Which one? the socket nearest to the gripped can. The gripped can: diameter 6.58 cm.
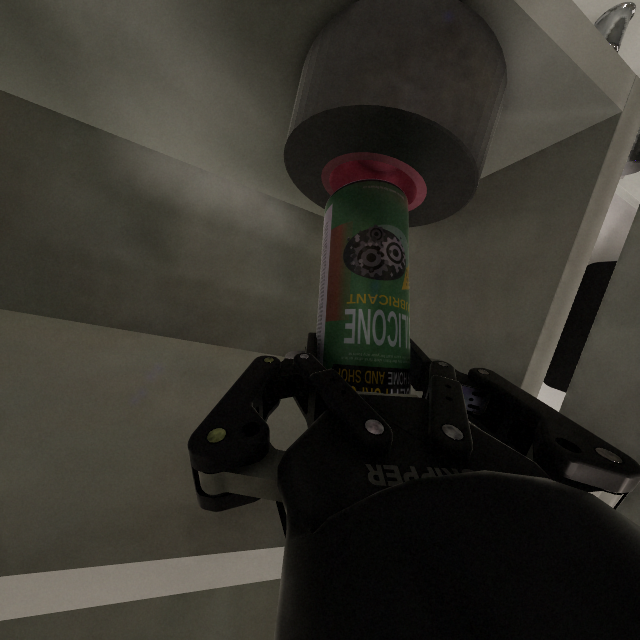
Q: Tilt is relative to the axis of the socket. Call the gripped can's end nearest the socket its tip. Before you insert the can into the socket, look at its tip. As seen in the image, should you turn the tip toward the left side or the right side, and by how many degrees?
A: The right side, 12 degrees
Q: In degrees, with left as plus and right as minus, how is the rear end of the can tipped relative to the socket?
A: -12°
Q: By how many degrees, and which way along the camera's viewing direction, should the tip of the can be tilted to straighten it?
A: 15° toward the camera
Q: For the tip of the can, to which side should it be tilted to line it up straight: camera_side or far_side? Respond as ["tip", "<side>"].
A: ["tip", "camera_side"]
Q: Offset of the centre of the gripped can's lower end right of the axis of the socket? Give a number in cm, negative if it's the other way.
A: -0.08
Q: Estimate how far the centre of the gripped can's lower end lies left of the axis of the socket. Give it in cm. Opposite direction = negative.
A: 0.08
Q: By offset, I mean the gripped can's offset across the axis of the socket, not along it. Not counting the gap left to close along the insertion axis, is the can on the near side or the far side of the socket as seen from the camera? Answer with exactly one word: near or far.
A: far
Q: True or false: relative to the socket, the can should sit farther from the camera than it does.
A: False
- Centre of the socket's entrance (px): (371, 190)
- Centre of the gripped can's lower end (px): (364, 210)
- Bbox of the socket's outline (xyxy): [329, 160, 416, 211]
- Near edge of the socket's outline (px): (379, 161)
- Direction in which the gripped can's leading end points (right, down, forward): [0.06, -0.98, 0.18]
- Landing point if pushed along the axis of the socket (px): (369, 192)
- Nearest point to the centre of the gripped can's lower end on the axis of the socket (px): (366, 208)
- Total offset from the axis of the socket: 0.41 cm
